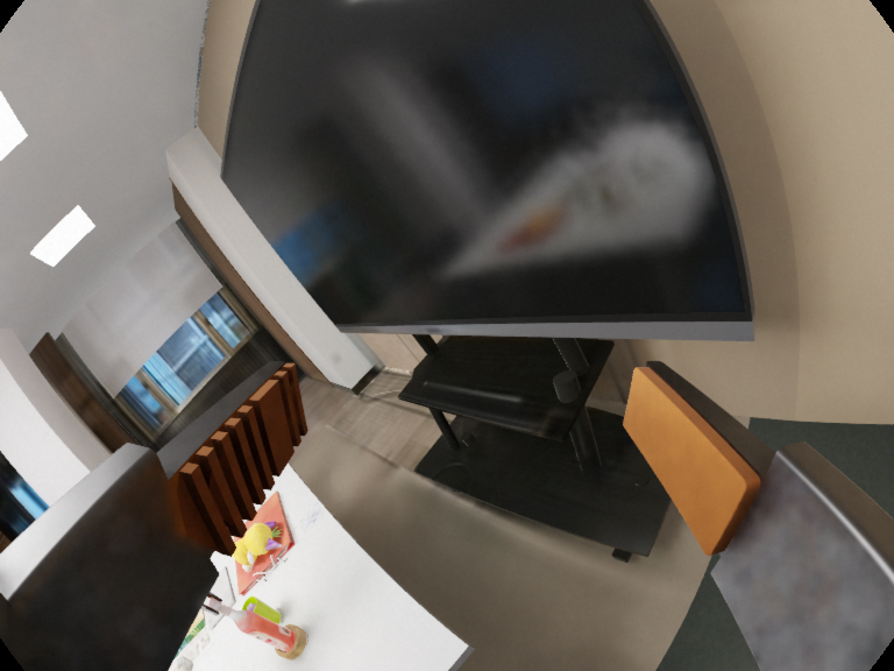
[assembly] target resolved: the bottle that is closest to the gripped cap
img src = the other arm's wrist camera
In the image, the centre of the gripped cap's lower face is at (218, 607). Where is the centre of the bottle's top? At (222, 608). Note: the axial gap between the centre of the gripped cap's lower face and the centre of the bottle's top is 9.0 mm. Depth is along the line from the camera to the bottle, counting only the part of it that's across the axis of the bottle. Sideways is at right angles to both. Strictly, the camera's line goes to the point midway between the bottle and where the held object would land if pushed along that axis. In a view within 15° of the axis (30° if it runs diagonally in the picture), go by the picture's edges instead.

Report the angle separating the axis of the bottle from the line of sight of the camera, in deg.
66°
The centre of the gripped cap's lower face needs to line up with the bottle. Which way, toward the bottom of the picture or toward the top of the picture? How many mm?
Can't tell exactly from this view: somewhere between 13.0 mm up and 1.0 mm down. A closer look or another angle would help.
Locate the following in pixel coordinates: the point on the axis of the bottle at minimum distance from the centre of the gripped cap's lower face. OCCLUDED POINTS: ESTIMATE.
(219, 606)
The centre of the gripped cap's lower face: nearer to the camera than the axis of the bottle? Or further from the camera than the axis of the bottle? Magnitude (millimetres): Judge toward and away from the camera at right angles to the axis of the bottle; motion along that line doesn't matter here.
Can't tell exactly from this view: probably between 11.0 mm nearer and 15.0 mm further. I'd look again from closer, or from another side.
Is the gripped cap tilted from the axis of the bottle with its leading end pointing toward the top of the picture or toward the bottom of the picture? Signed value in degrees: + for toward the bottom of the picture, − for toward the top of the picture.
-2
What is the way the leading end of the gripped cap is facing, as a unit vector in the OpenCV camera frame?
[0.60, 0.69, 0.40]
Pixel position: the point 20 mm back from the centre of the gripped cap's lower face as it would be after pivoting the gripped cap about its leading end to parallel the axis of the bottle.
(211, 603)
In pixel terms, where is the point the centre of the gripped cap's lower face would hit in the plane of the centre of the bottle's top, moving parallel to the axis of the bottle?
(222, 609)
